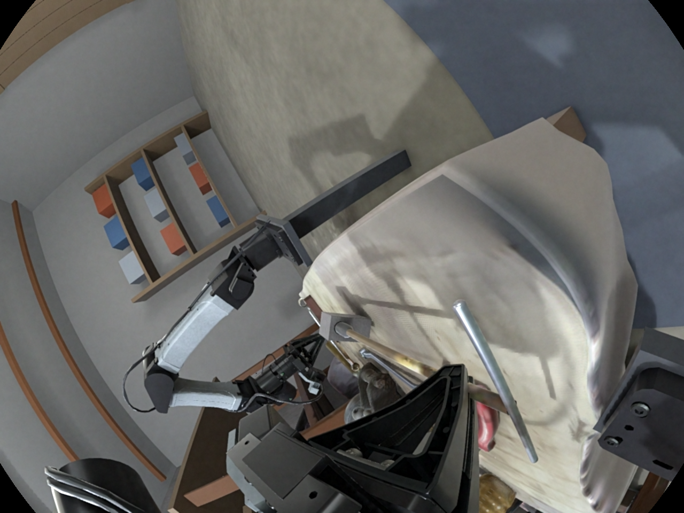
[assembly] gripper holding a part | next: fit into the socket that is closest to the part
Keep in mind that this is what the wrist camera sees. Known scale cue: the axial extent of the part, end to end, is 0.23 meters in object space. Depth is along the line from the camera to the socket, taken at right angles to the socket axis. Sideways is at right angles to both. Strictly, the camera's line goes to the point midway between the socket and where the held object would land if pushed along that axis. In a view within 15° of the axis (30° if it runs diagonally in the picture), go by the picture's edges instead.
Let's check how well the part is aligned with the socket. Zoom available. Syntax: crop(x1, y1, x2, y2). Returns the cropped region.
crop(300, 300, 400, 400)
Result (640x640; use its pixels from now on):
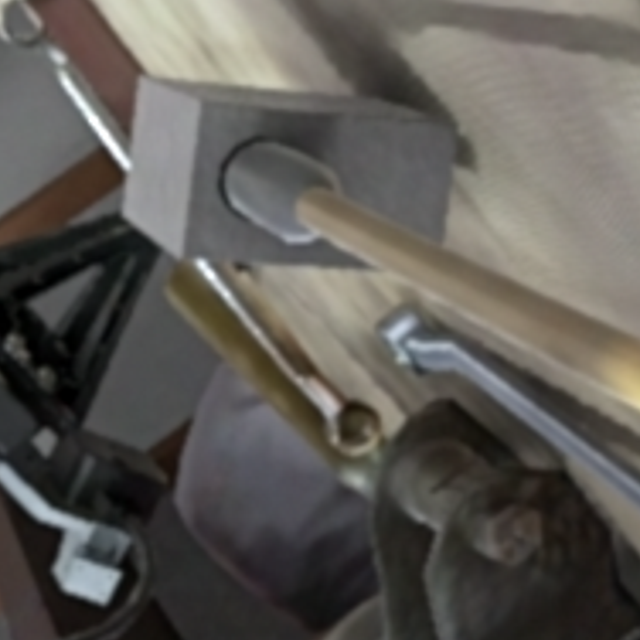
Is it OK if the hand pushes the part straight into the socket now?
Yes. It's lined up and straight, so slide it straight in.
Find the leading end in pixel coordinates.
(262,179)
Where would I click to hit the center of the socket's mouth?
(260,179)
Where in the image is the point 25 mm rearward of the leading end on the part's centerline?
(309,204)
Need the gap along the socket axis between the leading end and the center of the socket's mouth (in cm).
0.13 cm
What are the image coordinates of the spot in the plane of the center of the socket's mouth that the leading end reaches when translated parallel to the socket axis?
(260,178)
